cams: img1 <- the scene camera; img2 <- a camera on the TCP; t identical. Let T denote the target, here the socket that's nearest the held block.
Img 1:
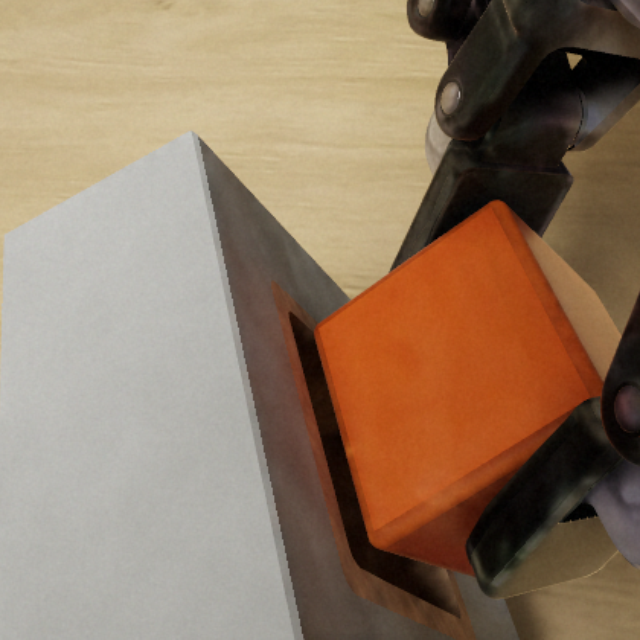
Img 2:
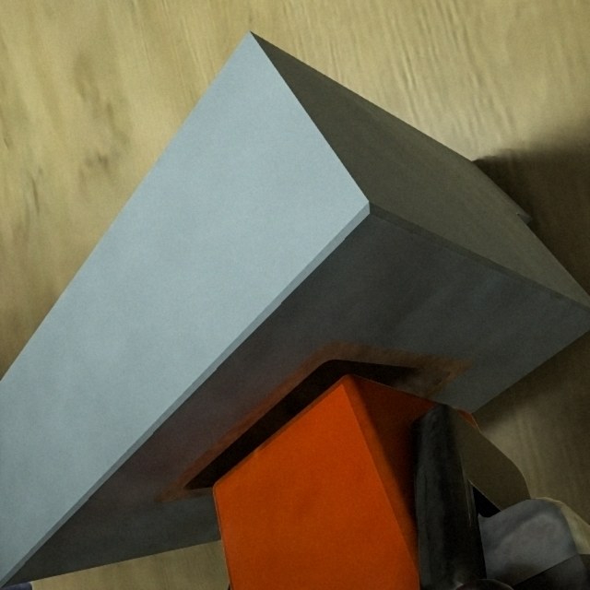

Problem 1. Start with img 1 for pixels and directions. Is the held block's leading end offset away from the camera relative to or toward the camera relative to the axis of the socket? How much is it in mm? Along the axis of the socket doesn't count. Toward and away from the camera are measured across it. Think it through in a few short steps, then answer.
Img 1: leading end at (404, 459), socket at (376, 466)
Img 2: leading end at (344, 444), socket at (324, 428)
Let g be the gap along the axis, d the offset away from img 1's camera, and s the offset downward in img 1
s ≈ 1.0 mm
In img 1 it looks 4.7 mm out along the axis: 0.96 g + 0.27 d = 4.7
In img 2 it looks 2.2 mm across the axis (right is positive): 0.87 d - 0.49 s = 2.2
Solving: g = 4.0 mm, d = 3.1 mm
So: away, 3.1 mm

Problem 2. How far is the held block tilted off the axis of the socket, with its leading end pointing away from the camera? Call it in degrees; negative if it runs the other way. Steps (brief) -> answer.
If it were straight, the held block would be seen about 76° from end-on
It's seen about 67° from end-on
Its back end leans 76 - 67 = 9° toward the camera, so its leading end points away from the camera
So: 9

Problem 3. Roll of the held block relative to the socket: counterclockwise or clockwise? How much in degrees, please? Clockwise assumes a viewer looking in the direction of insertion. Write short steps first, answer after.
Across its leading end, its midline runs from (374, 364) to (440, 573)
Matched to the socket, that would run from (372, 363) to (442, 574)
So it's rolled about 1° clockwise
So: clockwise, 1°

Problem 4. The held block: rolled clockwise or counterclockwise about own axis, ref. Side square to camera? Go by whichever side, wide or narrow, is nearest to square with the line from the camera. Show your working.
Across its leading end, its midline runs from (374, 364) to (440, 573)
Square to the camera, that would run from (346, 358) to (466, 567)
So it's rolled about 29° clockwise
So: clockwise

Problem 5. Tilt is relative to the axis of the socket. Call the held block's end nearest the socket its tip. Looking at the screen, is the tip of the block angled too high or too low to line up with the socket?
Too low
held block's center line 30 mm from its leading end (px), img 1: (553, 366)
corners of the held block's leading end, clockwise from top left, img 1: (306, 325), (430, 396), (501, 591), (365, 552)
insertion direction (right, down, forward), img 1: [-0.88, 0.47, 0.08]
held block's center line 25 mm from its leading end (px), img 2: (391, 572)
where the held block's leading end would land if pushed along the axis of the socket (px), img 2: (335, 426)
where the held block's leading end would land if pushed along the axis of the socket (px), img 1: (383, 469)
